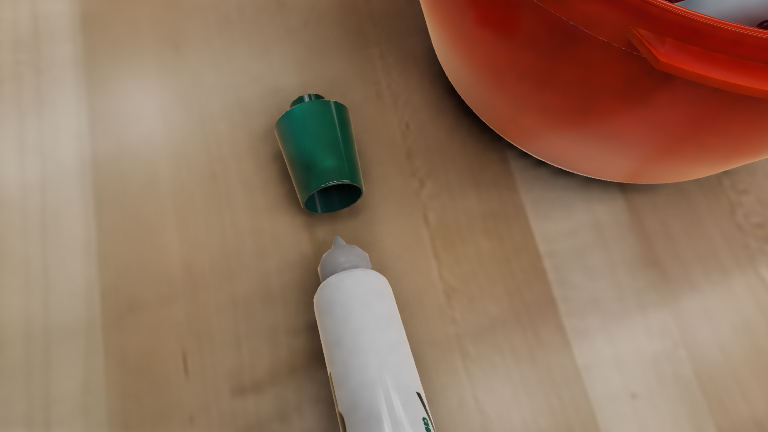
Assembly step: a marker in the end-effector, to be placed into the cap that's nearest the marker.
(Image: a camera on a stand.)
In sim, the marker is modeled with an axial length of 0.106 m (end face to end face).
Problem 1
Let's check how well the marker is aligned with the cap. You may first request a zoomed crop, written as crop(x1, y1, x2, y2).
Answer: crop(160, 132, 460, 432)
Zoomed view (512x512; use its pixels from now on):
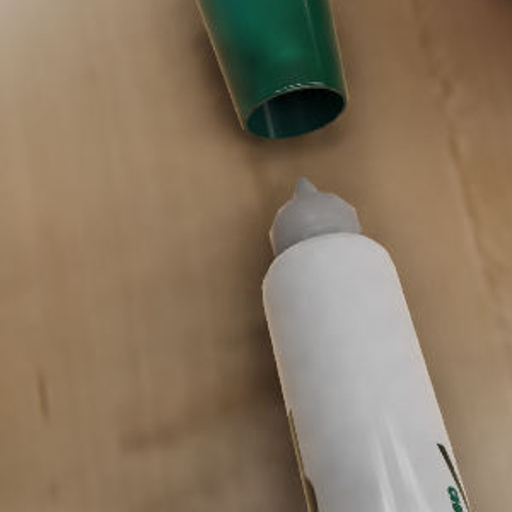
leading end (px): (301, 179)
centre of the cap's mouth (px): (295, 113)
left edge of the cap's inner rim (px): (247, 126)
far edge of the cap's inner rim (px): (301, 134)
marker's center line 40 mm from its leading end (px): (371, 443)
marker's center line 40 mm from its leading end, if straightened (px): (378, 467)
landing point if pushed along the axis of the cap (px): (285, 118)

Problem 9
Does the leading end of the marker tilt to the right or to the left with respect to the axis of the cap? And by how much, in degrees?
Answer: 0°

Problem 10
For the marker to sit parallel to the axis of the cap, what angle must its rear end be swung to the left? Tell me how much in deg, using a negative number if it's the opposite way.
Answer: 0

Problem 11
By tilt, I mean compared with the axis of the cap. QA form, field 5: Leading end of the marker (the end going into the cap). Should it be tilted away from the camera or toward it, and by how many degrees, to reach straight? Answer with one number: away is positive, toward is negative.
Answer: -14°

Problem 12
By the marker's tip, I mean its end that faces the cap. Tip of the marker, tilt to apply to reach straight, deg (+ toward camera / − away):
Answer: 14°
